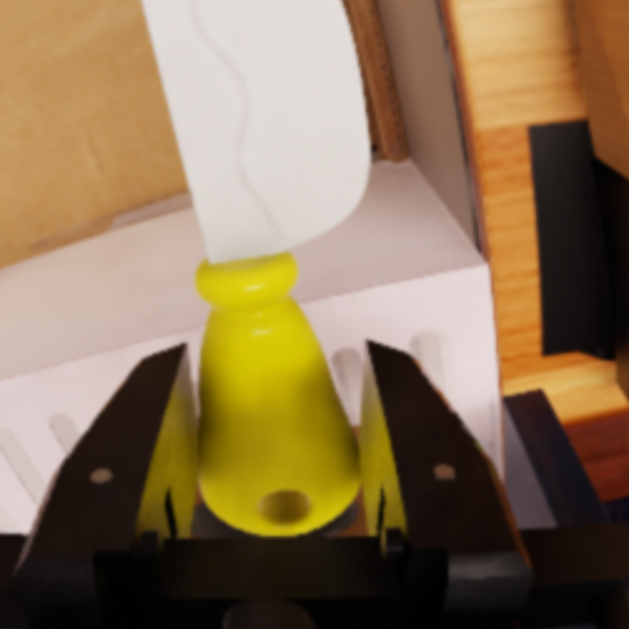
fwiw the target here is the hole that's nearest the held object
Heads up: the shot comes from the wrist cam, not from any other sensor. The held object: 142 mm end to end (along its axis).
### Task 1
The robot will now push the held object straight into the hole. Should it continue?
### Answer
No. Tilt the held object's back end 4° right and 2° closer to the camera, pivoting on its leading end. Shift the held object 3.2 mm left and 6.1 mm farther from the camera. Then guide it straight in.
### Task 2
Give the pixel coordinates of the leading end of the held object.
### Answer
(288, 526)
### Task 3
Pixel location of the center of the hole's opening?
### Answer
(272, 515)
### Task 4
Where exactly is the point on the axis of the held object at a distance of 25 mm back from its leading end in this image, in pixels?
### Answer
(273, 432)
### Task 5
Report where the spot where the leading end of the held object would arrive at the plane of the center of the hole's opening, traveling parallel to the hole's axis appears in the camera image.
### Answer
(288, 534)
